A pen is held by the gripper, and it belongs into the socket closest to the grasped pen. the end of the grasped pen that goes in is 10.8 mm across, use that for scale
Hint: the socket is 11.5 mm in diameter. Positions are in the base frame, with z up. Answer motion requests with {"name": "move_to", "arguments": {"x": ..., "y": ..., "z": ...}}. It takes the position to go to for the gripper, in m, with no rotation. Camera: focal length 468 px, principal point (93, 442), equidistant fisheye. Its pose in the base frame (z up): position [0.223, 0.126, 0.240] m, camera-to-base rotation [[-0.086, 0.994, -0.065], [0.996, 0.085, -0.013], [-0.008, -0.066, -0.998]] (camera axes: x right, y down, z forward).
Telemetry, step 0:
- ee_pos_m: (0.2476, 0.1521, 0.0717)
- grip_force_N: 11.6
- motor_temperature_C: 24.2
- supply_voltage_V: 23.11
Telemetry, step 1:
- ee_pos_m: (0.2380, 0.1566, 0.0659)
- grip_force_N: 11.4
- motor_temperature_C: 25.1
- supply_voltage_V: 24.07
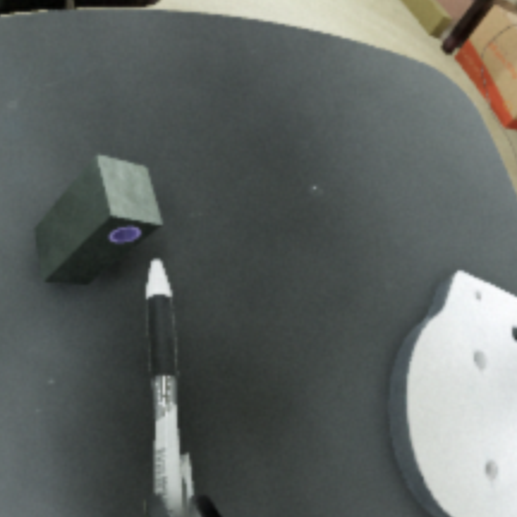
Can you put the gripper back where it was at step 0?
{"name": "move_to", "arguments": {"x": 0.2476, "y": 0.1521, "z": 0.0717}}
